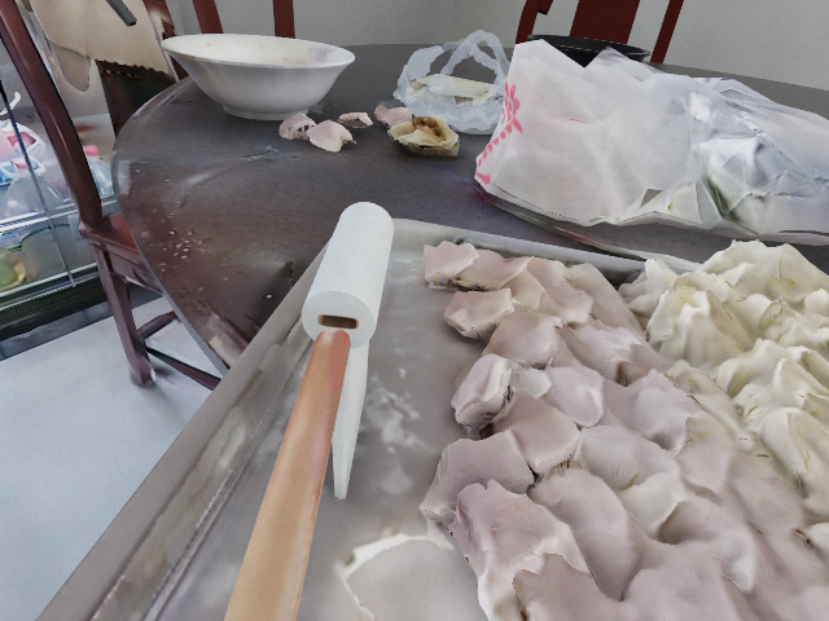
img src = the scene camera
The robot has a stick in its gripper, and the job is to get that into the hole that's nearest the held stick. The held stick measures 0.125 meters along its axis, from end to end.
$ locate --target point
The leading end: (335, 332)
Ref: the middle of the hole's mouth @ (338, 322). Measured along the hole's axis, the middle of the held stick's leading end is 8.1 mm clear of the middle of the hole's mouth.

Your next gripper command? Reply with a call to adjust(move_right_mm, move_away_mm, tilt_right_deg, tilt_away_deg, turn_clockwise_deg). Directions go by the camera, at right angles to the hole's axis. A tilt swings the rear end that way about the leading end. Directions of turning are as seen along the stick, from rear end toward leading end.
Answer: adjust(-0.1, 3.5, -1, -1, 0)
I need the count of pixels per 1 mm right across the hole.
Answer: 4.5
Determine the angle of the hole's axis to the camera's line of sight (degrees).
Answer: 38 deg
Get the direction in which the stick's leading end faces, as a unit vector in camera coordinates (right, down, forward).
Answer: [0.03, -0.59, 0.80]
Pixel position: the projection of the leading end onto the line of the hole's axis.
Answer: (331, 345)
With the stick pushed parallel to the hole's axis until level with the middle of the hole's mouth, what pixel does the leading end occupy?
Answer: (342, 310)
